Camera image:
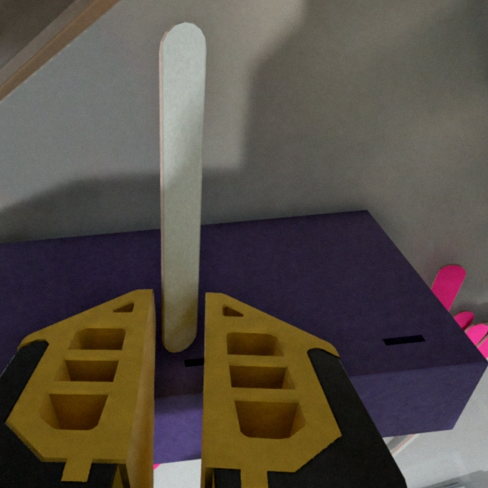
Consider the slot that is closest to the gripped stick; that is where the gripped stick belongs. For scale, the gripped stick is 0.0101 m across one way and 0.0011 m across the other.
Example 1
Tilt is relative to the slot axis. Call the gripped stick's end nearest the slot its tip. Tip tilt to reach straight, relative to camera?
8° away from the camera.
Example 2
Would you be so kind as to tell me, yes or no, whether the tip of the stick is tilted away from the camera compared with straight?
No
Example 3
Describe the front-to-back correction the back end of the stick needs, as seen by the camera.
Leaning toward the camera
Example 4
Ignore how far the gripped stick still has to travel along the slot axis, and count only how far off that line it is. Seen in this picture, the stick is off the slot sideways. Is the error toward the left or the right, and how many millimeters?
Toward the left, 7.1 mm
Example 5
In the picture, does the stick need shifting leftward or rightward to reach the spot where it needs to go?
It needs shifting rightward.
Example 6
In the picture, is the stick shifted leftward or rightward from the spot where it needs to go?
It's shifted leftward.
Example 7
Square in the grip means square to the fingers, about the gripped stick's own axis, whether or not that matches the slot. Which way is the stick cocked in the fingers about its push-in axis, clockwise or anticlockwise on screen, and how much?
anticlockwise, 32°
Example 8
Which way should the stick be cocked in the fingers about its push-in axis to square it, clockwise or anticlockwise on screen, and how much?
clockwise, 32°
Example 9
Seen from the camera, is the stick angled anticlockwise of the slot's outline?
Yes
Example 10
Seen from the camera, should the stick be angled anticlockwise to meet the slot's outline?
No
